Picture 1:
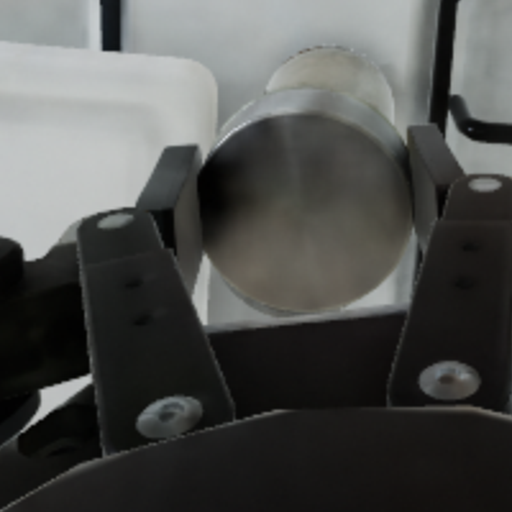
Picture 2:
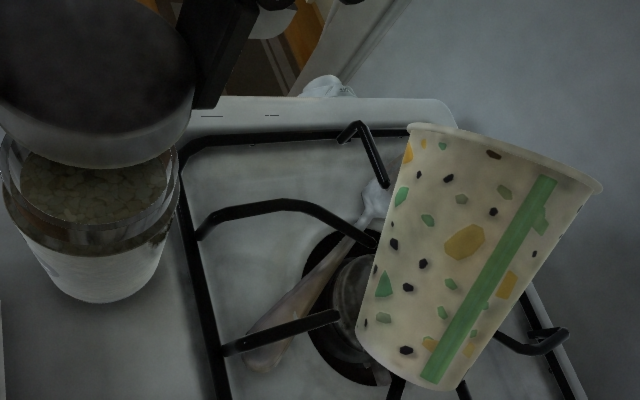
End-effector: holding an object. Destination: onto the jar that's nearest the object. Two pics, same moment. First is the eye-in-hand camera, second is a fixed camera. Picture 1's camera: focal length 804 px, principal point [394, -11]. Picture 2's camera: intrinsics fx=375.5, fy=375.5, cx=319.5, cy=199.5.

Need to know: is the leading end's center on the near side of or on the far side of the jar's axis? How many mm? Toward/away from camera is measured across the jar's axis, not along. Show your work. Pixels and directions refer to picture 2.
Picture 2: leading end at [99, 92], jar at [97, 158]
Picture 1: leading end at [310, 184], jar at [295, 245]
Let g be the gap along the axis, d the offset away from picture 2's camera, and s the offset to the right in picture 2
s ≈ 1.7 mm
In picture 2 it looks 16.9 mm out along the axis: 0.48 g + 0.88 d - 0.01 s = 16.9
In picture 1 it looks -12.9 mm out along the axis: 0.51 g - 0.86 d - 0.08 s = -12.9
Solving: g = 3.8 mm, d = 17.1 mm
Answer: Far side, 17.1 mm

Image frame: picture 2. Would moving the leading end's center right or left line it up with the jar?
Left

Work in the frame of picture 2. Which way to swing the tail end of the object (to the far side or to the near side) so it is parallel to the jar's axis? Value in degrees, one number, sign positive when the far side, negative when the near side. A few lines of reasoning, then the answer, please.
If it were straight, the object would be seen about 37° from end-on
It's seen about 38° from end-on
Its tail end leans 38 - 37 = 1° to the far side, so its leading end points to the near side
Answer: -1
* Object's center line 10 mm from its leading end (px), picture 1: [304, 205]
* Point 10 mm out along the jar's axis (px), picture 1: [290, 269]
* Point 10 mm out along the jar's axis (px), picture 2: [95, 136]
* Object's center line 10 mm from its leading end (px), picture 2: [97, 65]
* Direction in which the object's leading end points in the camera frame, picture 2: [-0.42, 0.40, 0.81]
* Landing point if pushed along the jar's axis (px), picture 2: [100, 101]
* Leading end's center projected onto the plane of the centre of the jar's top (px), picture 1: [312, 176]

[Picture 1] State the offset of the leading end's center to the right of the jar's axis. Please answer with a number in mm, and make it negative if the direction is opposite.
0.0
